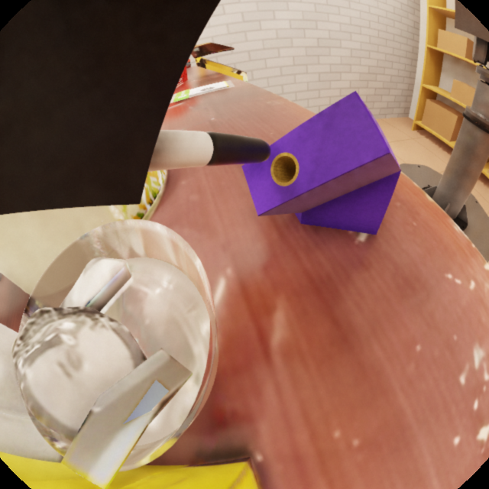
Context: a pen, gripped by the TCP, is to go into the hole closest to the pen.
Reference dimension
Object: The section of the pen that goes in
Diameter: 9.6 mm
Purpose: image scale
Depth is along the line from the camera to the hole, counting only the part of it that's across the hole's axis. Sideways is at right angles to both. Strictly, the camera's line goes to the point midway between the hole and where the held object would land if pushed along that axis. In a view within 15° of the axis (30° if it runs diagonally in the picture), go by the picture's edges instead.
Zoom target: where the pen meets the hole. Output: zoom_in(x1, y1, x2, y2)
zoom_in(150, 100, 310, 260)
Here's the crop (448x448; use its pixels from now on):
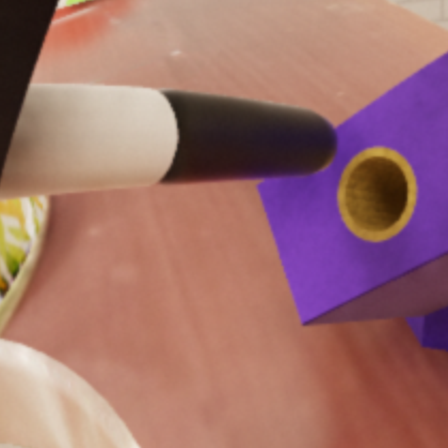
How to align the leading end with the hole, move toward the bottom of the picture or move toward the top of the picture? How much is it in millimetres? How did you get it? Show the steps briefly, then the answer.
Leading end at (317, 143), hole at (375, 193)
Gap along the axis ≈ 7.2 mm
Pushed straight in, it lands at (350, 151)
Its miss has a component of 35.4 px toward the top of the picture
Scale that way ≈ 7.13 px/mm
Offset = 35.4 / 7.13 = 5.0 mm
Answer: down, 5.0 mm
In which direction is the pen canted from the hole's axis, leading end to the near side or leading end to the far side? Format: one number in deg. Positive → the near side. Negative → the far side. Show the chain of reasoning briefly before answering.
If it were straight, the pen would be seen about 41° from end-on
It's seen about 35° from end-on
Its rear end leans 41 - 35 = 6° to the near side, so its leading end points to the far side
Answer: -6
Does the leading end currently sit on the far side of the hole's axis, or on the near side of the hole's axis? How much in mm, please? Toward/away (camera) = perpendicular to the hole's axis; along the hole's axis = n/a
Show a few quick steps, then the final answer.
Leading end at (317, 143), hole at (375, 193)
Gap along the axis ≈ 7.2 mm
Pushed straight in, it lands at (350, 151)
Its miss has a component of 33.4 px to the far side
Scale that way ≈ 5.84 px/mm
Offset = 33.4 / 5.84 = 5.7 mm
Answer: far side, 5.7 mm
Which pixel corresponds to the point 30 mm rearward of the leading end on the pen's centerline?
(137, 137)
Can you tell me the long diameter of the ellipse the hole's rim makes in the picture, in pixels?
76 px
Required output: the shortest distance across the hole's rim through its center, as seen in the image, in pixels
63 px
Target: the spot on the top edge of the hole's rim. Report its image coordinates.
(383, 156)
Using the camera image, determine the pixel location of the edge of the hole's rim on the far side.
(345, 186)
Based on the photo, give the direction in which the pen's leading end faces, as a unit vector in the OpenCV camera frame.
[0.64, -0.29, 0.72]
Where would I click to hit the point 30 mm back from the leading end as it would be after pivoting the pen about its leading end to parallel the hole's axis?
(120, 105)
